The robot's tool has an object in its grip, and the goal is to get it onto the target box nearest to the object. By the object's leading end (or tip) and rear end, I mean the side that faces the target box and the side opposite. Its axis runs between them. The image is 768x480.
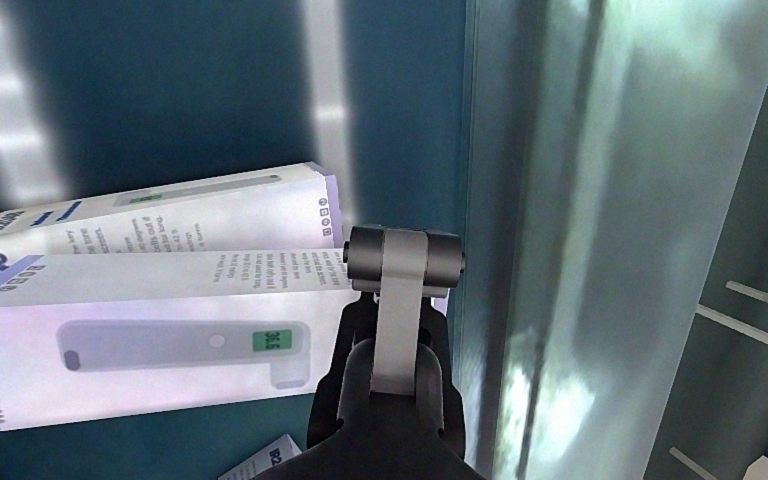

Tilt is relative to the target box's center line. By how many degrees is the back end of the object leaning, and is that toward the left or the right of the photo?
10°, toward the left.
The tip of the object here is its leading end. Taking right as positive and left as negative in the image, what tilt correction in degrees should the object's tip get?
-10°
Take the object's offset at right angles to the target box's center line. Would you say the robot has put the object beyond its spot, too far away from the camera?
Yes
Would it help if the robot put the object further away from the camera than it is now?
No
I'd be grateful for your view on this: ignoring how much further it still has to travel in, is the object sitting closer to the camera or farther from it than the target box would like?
farther
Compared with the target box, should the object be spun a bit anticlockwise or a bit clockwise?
anticlockwise
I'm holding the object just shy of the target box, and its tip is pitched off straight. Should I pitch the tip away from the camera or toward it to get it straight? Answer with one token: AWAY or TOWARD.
TOWARD
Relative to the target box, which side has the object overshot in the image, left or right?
Right
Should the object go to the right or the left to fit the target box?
It should go to the left.
